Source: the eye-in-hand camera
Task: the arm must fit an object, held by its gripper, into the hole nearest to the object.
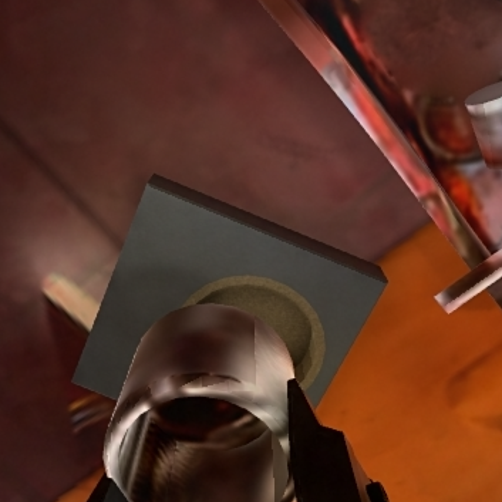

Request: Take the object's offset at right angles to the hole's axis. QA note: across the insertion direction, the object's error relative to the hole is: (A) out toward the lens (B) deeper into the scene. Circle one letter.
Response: A
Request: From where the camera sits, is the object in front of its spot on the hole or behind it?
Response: in front
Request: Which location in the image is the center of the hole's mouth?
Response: (246, 346)
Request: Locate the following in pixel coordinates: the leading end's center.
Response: (212, 376)
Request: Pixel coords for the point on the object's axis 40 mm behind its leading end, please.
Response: (202, 455)
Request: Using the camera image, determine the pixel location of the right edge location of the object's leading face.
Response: (294, 383)
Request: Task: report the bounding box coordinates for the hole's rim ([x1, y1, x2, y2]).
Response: [178, 284, 315, 405]
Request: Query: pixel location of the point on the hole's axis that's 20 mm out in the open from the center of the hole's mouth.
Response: (246, 372)
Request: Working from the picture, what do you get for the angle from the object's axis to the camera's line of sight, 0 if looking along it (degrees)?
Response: 31 degrees
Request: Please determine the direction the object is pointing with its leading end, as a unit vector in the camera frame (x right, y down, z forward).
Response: [0.12, -0.33, 0.93]
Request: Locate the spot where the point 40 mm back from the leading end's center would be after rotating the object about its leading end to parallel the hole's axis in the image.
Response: (204, 455)
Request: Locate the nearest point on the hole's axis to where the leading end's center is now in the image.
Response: (246, 410)
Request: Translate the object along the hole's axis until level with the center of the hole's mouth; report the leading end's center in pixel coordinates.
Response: (218, 318)
